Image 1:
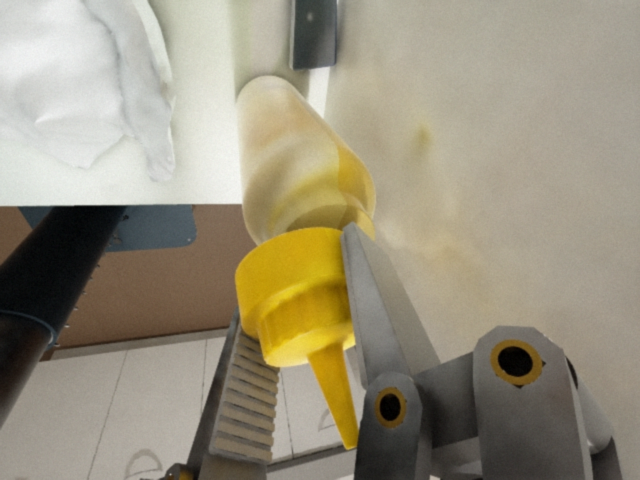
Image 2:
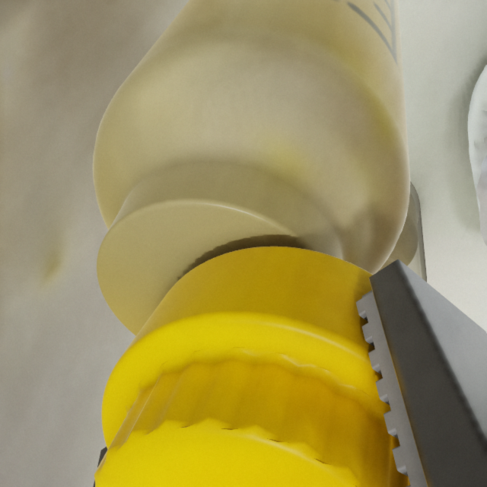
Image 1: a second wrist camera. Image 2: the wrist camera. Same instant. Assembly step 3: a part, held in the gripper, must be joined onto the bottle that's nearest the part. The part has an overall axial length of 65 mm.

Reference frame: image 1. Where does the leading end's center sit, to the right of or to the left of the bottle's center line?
Left
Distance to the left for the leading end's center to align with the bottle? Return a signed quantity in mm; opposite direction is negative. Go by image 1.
-16
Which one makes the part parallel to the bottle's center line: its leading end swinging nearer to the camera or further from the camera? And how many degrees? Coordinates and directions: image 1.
Further, 15°
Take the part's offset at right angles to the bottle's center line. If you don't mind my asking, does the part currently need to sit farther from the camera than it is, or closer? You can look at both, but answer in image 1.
farther
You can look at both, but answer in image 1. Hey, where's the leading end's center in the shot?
(299, 267)
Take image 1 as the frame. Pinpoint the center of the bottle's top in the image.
(328, 248)
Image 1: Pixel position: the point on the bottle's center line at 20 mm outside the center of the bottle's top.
(340, 277)
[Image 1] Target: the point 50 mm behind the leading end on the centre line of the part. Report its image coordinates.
(337, 393)
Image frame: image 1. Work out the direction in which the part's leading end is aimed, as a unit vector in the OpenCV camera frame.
[-0.30, -0.78, 0.56]
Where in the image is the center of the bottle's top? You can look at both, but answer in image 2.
(213, 301)
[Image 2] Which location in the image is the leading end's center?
(289, 377)
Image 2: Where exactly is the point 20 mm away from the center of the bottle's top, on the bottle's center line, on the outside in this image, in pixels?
(187, 385)
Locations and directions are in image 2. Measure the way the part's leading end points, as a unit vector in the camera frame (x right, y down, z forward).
[0.26, -0.44, 0.86]
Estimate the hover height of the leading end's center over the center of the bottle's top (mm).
13 mm
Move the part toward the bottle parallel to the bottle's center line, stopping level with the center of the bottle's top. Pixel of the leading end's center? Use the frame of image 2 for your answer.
(297, 321)
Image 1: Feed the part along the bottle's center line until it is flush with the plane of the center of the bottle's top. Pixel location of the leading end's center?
(293, 248)
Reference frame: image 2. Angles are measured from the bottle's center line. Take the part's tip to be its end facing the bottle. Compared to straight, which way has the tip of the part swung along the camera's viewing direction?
Away from the camera
